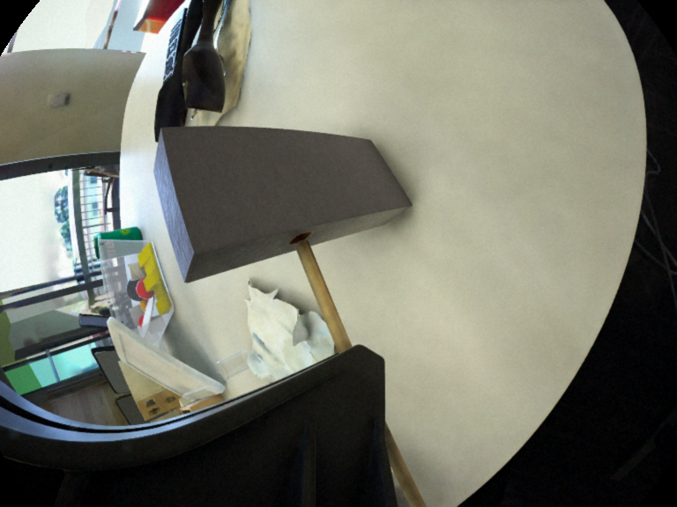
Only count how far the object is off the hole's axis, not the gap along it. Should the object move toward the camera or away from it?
toward
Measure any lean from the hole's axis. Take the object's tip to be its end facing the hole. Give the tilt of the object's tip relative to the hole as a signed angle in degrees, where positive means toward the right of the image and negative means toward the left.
+5°
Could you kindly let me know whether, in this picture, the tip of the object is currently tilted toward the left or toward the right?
The tip is tilted toward the right.
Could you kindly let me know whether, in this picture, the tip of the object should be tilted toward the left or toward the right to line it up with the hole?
The tip should be tilted toward the left.
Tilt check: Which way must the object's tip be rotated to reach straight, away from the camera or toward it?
The tip must be rotated 9° toward the camera.
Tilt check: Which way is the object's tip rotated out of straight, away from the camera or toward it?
The tip is rotated 9° away from the camera.
